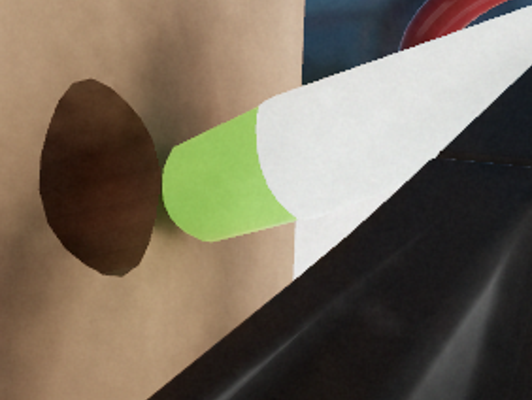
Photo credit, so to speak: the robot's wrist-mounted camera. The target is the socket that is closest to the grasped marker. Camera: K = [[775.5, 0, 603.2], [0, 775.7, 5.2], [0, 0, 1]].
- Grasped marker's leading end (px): (186, 196)
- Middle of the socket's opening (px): (106, 176)
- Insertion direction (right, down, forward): [-0.98, 0.21, -0.06]
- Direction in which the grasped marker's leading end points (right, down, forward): [-0.94, 0.34, -0.07]
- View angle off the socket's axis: 60°
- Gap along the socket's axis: 2 mm
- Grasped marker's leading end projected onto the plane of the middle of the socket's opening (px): (164, 201)
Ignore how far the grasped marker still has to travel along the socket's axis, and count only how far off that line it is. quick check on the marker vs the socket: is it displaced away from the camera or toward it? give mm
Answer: away from the camera, 8 mm
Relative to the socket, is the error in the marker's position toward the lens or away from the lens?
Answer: Away from the lens
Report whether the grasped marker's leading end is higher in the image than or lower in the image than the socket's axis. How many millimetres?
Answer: 3 mm lower
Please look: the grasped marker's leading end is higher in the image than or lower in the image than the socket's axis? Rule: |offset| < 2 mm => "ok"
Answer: Lower
